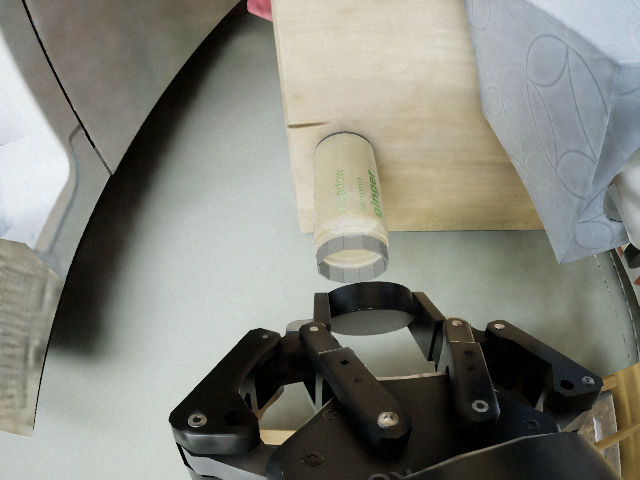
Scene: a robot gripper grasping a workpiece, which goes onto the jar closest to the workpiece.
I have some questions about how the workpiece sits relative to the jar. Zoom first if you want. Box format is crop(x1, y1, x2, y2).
crop(290, 190, 480, 380)
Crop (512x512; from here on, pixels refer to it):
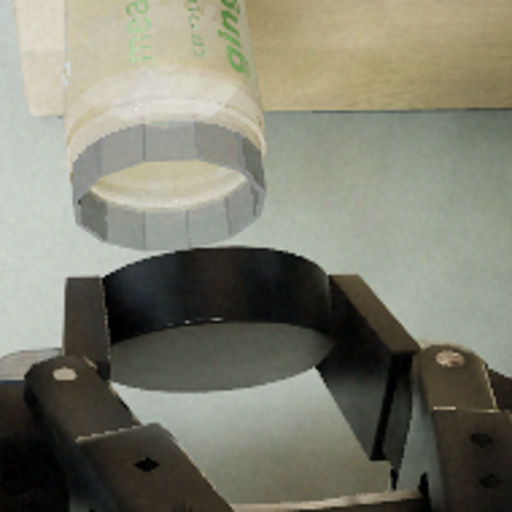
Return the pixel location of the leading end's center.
(209, 295)
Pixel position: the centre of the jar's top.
(169, 208)
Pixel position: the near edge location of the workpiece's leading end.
(208, 246)
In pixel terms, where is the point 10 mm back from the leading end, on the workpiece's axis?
(212, 342)
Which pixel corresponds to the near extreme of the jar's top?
(163, 156)
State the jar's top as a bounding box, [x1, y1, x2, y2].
[73, 156, 266, 251]
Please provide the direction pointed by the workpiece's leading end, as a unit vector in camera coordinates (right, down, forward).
[0.00, -0.85, 0.53]
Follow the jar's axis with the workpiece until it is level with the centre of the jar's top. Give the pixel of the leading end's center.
(201, 201)
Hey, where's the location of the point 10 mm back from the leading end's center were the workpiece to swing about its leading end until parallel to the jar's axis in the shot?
(212, 341)
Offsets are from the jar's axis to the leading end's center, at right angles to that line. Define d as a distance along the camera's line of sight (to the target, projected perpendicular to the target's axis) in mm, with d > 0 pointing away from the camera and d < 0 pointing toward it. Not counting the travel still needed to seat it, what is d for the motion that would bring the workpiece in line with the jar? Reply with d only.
2.3
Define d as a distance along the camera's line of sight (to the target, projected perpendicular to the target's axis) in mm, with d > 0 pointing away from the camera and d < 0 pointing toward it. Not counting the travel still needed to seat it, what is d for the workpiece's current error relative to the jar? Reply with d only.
-2.3
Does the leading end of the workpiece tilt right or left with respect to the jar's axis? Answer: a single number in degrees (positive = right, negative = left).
0
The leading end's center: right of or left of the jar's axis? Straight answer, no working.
right
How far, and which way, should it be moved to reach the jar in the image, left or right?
7.1 mm left
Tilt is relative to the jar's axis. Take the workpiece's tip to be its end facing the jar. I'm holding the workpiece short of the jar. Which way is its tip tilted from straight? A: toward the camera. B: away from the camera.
A
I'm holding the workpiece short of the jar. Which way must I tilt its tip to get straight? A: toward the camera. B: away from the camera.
B
